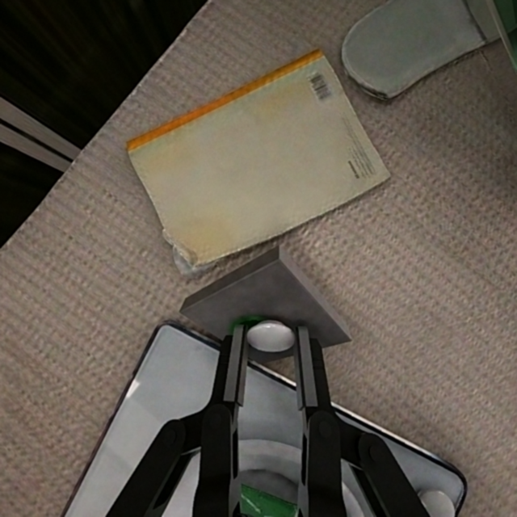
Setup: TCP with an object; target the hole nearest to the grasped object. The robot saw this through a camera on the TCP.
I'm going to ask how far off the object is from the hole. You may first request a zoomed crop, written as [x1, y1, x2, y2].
[210, 260, 340, 390]
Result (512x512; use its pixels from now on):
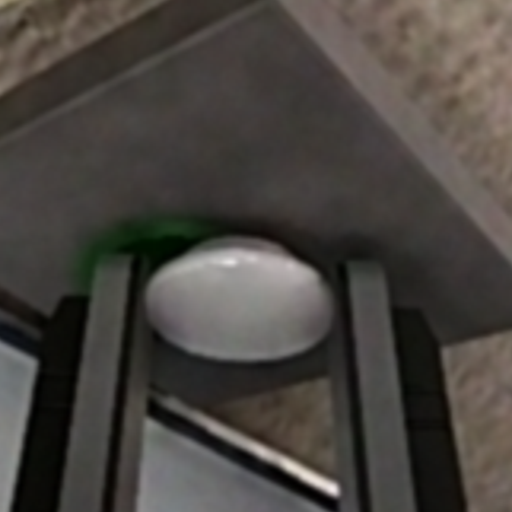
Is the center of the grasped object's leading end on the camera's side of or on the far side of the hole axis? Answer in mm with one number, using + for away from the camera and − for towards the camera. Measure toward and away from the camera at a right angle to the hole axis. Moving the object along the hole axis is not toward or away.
-12
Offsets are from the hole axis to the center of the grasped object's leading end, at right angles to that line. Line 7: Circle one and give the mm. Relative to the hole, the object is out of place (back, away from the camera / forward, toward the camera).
Forward, toward the camera, 12 mm
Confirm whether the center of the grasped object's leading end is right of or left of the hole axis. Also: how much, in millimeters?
9 mm right
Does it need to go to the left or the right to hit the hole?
left
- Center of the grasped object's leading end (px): [239, 271]
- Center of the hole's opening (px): [186, 288]
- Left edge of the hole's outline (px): [98, 279]
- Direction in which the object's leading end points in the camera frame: [0.06, -0.63, 0.78]
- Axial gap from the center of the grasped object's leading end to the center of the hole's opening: 3 mm
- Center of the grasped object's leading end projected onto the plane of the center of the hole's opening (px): [240, 255]
